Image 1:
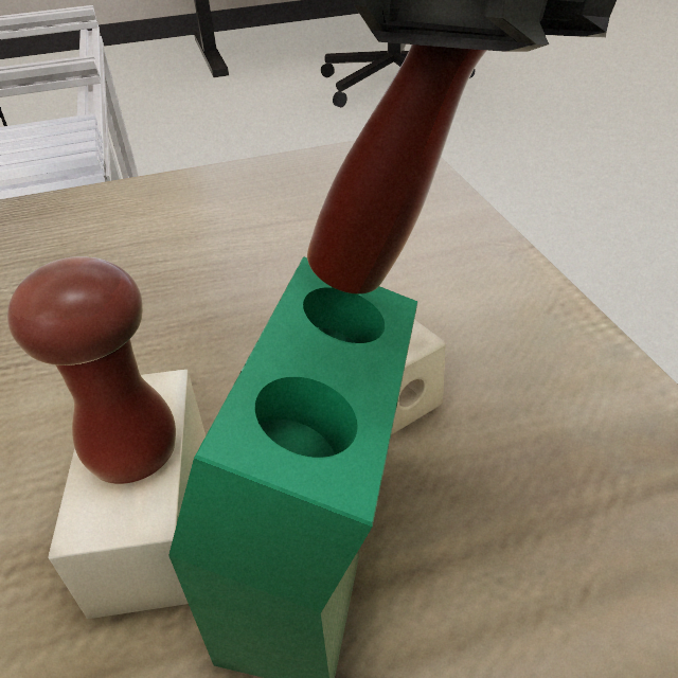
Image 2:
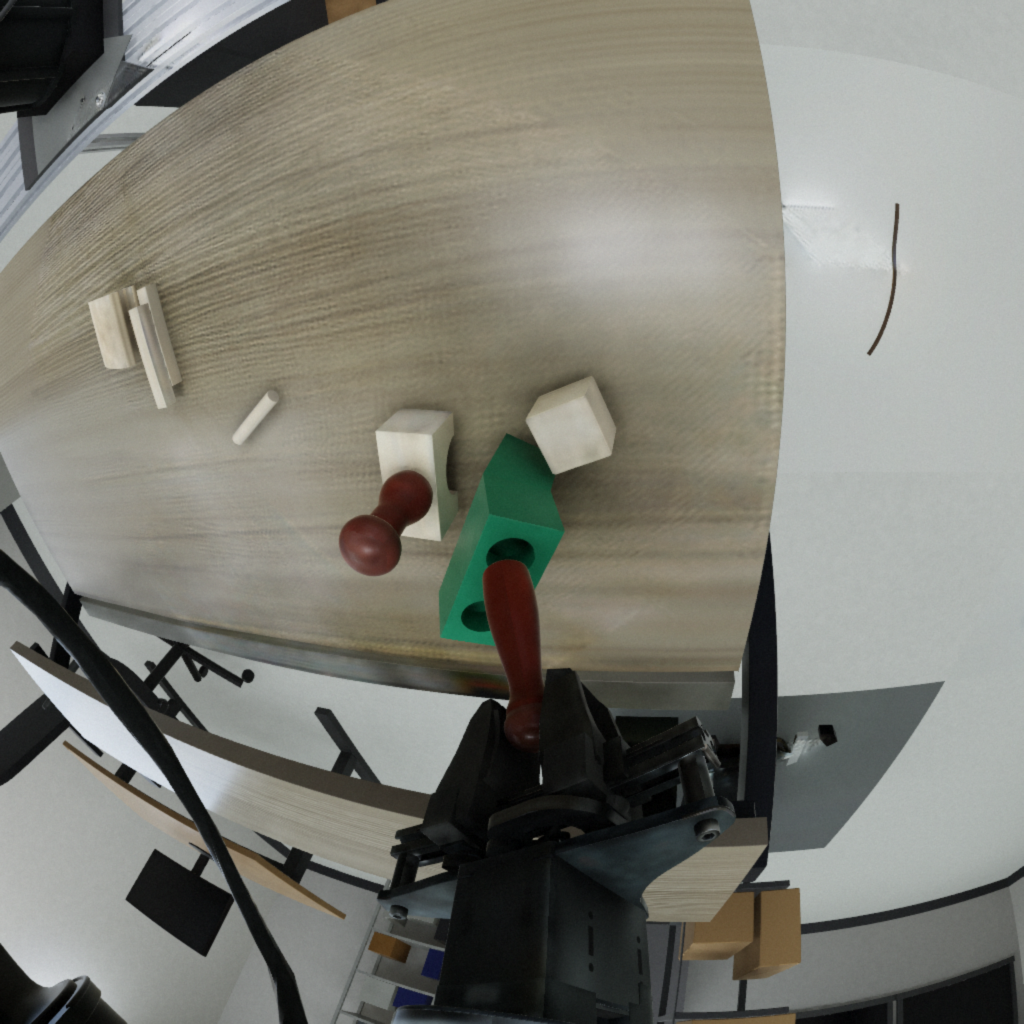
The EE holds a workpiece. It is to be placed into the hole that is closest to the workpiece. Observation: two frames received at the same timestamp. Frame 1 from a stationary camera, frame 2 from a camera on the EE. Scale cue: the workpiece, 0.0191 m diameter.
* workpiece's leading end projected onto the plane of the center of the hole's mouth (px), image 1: (329, 307)
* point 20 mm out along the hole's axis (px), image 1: (373, 242)
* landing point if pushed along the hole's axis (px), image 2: (502, 555)
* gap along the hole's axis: 11.6 mm

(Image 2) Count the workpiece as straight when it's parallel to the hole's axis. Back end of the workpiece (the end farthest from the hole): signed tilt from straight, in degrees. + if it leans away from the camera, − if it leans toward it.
7.1°
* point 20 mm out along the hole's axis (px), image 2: (517, 591)
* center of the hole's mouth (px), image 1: (344, 314)
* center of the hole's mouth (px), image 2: (510, 557)
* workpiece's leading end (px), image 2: (505, 574)
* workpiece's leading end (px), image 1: (344, 267)
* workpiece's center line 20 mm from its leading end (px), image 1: (378, 194)

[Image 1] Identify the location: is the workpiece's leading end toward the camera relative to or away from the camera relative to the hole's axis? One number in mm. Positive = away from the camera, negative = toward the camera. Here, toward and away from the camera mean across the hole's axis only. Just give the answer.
0.4
